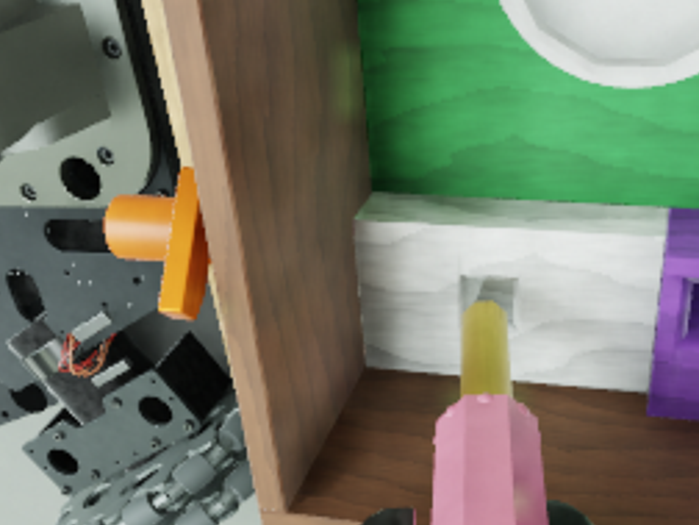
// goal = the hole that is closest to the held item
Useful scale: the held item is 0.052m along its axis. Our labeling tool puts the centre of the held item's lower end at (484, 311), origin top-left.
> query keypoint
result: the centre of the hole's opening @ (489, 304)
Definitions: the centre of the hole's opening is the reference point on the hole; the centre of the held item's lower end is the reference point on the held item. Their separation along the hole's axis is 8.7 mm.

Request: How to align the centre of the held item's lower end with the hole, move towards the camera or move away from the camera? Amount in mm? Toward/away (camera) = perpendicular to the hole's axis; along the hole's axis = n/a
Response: 3.7 mm away
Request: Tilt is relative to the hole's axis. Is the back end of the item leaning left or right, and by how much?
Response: Right, 10°
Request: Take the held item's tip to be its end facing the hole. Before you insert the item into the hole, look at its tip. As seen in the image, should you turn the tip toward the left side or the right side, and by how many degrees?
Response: The right side, 10 degrees
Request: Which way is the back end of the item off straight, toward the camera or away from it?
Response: Toward the camera, by 4°.
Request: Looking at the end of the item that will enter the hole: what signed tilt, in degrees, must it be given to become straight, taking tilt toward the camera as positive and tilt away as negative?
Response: 4°
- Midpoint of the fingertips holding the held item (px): (486, 510)
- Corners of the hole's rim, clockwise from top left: (461, 276), (517, 280), (517, 331), (462, 326)
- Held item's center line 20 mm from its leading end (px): (486, 390)
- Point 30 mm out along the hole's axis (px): (444, 420)
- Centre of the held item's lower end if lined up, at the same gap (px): (478, 333)
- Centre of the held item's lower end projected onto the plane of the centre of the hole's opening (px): (495, 282)
